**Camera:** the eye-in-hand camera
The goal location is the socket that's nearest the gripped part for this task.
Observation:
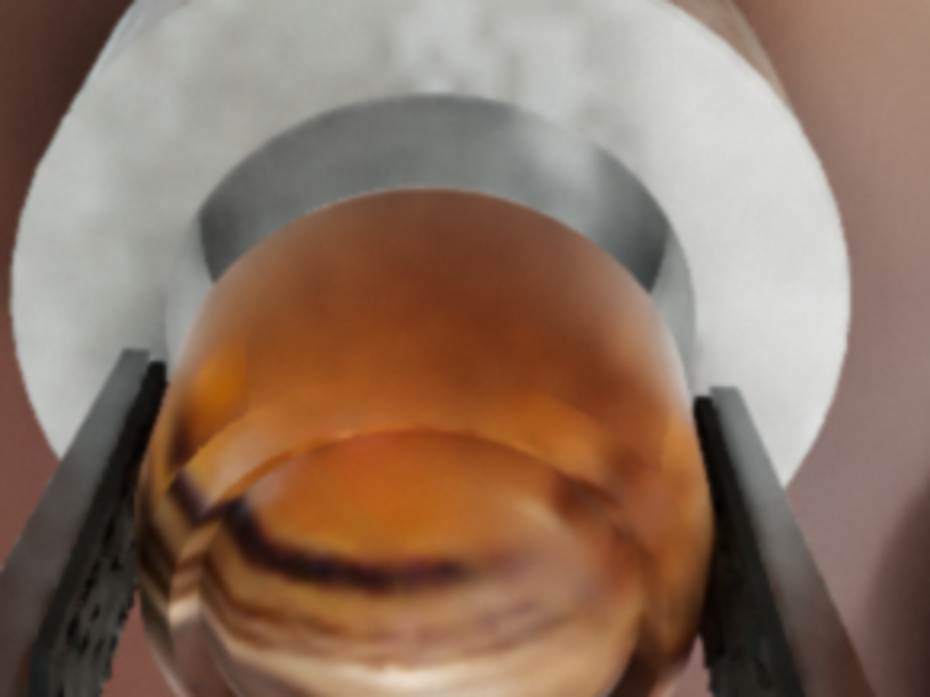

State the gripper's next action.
Move the gripped part 6.3 mm to the near side. Then push it straight in.
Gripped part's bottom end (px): (430, 386)
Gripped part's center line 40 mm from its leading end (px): (418, 637)
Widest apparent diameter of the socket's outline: 530 px
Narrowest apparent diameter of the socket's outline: 447 px
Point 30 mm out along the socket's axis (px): (426, 495)
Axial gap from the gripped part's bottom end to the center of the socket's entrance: 3.4 mm
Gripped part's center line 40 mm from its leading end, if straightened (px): (424, 635)
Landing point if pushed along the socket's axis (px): (431, 370)
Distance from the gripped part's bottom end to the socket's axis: 6.3 mm
